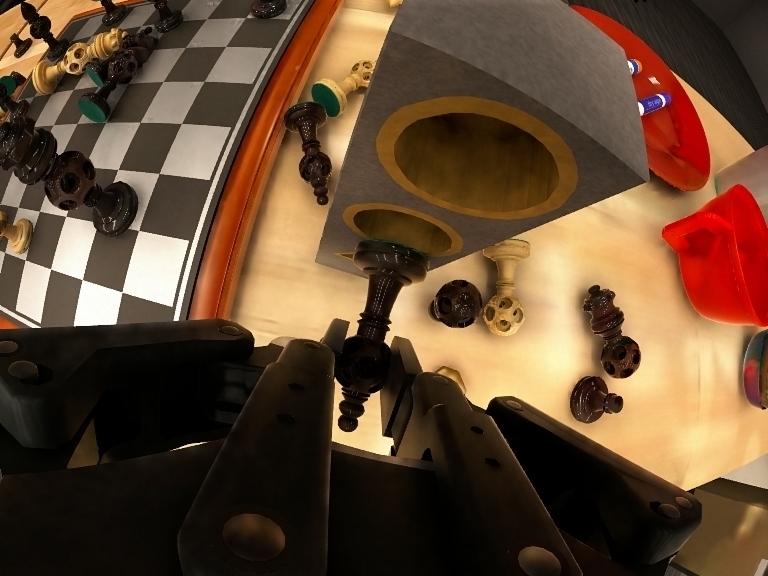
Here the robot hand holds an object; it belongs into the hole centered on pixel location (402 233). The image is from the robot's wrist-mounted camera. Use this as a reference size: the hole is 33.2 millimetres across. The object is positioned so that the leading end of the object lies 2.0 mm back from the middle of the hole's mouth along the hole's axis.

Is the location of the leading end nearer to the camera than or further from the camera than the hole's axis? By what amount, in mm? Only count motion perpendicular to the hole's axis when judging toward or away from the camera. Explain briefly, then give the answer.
Leading end at (394, 252), hole at (402, 233)
Gap along the axis ≈ 2.0 mm
Pushed straight in, it lands at (395, 247)
Its miss has a component of 15.5 px further from the camera
Scale that way ≈ 0.9 px/mm
Offset = 15.5 / 0.9 = 17.2 mm
Answer: 17.2 mm further
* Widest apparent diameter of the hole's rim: 101 px
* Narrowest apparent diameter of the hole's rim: 35 px
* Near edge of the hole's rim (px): (407, 213)
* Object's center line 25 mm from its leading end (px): (376, 317)
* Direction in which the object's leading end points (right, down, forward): [0.27, -0.95, 0.16]
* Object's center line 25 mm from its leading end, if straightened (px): (376, 317)
